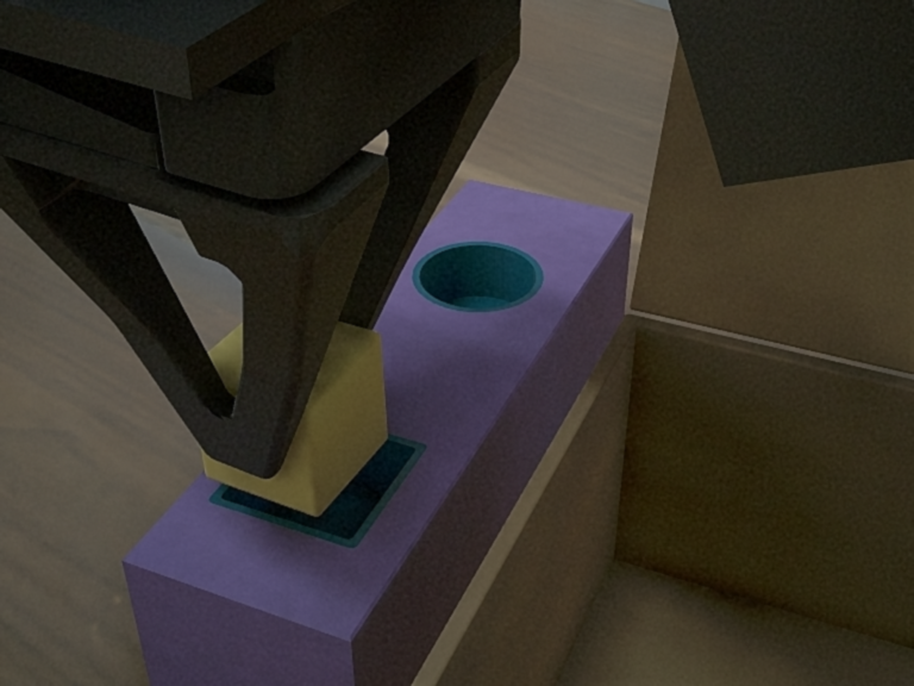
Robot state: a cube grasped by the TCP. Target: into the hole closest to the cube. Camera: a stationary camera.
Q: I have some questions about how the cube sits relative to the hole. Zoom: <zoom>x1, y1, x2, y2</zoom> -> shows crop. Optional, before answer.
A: <zoom>90, 216, 560, 686</zoom>
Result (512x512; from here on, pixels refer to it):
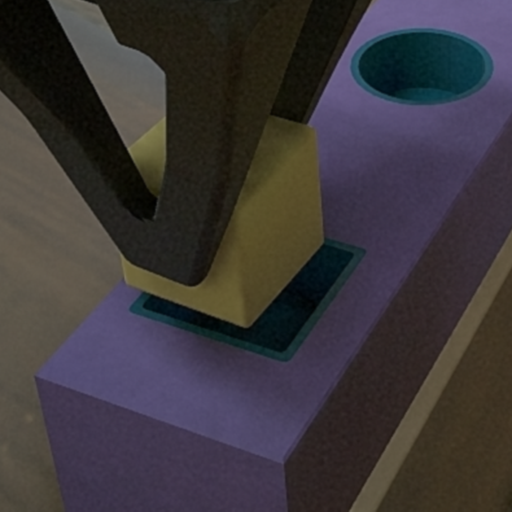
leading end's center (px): [226, 264]
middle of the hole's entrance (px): [250, 279]
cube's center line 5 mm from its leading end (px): [223, 242]
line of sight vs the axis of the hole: 49°
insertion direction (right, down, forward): [0.00, 0.81, 0.58]
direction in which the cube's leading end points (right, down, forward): [0.02, 0.82, 0.57]
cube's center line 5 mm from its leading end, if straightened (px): [224, 242]
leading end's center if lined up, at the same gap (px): [249, 264]
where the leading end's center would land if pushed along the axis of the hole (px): [228, 279]

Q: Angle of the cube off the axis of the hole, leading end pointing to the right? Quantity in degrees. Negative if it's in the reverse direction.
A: 1

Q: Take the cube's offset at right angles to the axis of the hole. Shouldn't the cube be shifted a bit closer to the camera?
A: Yes

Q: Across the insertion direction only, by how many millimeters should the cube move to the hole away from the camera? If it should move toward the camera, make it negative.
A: -0.7 mm

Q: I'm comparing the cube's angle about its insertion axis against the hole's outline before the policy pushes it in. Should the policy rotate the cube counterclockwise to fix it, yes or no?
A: Yes.

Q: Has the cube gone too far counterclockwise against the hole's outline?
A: No
